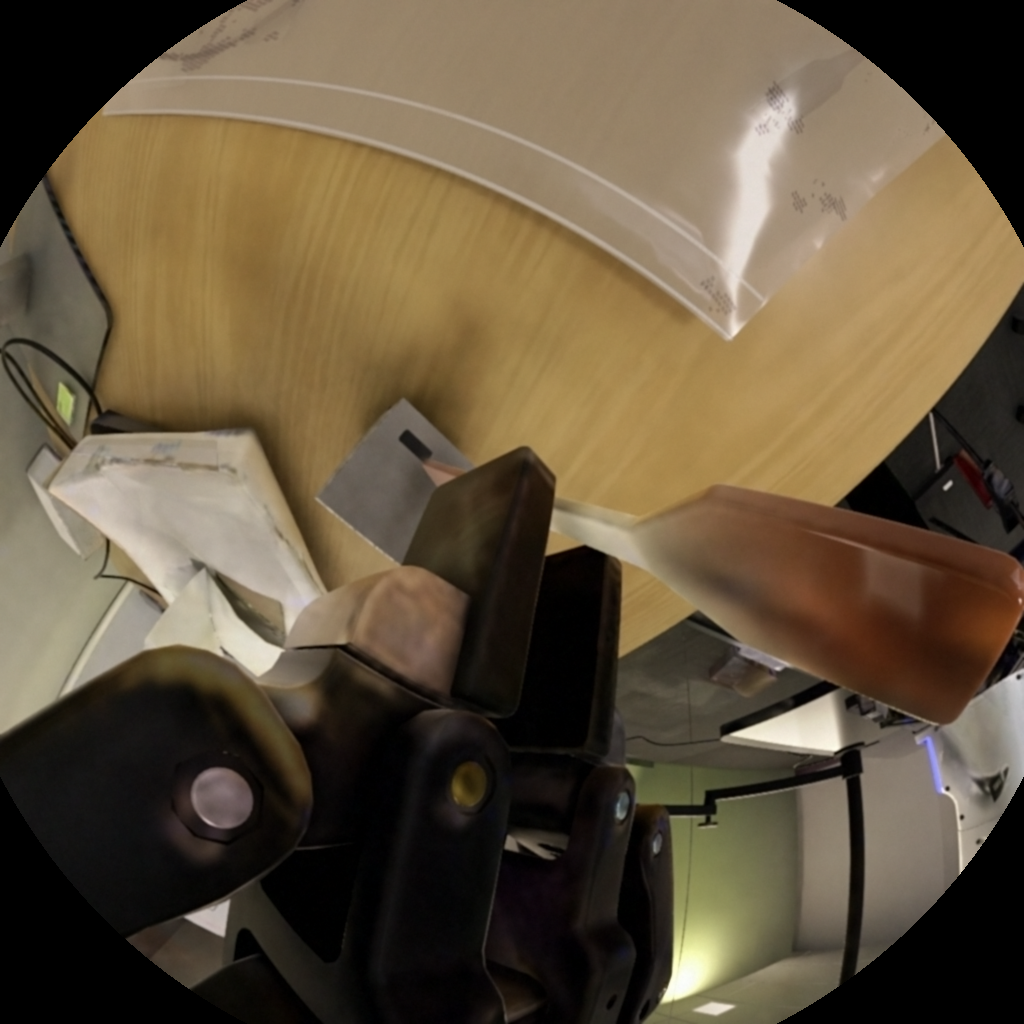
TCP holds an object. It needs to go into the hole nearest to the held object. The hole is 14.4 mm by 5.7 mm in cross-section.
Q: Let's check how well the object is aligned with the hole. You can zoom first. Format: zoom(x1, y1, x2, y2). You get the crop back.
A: zoom(350, 410, 490, 550)
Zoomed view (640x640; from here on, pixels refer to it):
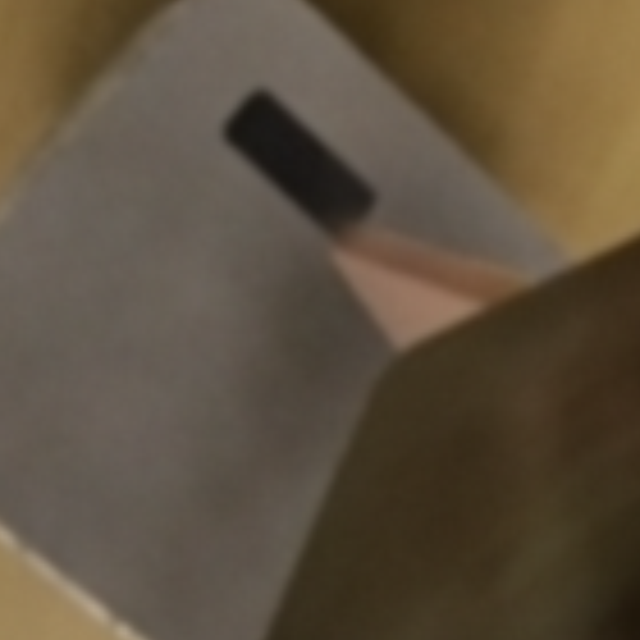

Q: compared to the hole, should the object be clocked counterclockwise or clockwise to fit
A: counterclockwise

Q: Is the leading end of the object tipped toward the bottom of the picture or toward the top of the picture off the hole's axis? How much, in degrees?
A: up, 6 degrees

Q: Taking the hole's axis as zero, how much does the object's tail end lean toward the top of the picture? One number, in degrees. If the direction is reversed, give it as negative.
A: -6
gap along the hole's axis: 8.1 mm
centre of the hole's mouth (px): [300, 165]

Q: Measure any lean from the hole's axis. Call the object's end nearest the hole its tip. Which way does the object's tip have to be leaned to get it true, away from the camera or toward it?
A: Toward

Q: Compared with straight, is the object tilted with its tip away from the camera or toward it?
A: It's tilted with its tip away from the camera.
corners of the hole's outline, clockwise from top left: [259, 82], [383, 197], [341, 248], [215, 132]
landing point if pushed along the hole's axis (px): [343, 294]
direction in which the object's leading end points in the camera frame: [-0.45, -0.18, 0.88]

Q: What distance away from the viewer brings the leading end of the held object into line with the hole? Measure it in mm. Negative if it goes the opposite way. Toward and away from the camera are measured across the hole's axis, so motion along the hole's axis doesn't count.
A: -0.9

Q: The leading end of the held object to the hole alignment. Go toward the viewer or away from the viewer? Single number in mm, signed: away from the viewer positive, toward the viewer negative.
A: -0.9
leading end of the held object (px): [375, 289]
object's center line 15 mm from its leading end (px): [431, 307]
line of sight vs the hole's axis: 18 degrees
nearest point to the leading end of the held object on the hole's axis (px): [330, 153]
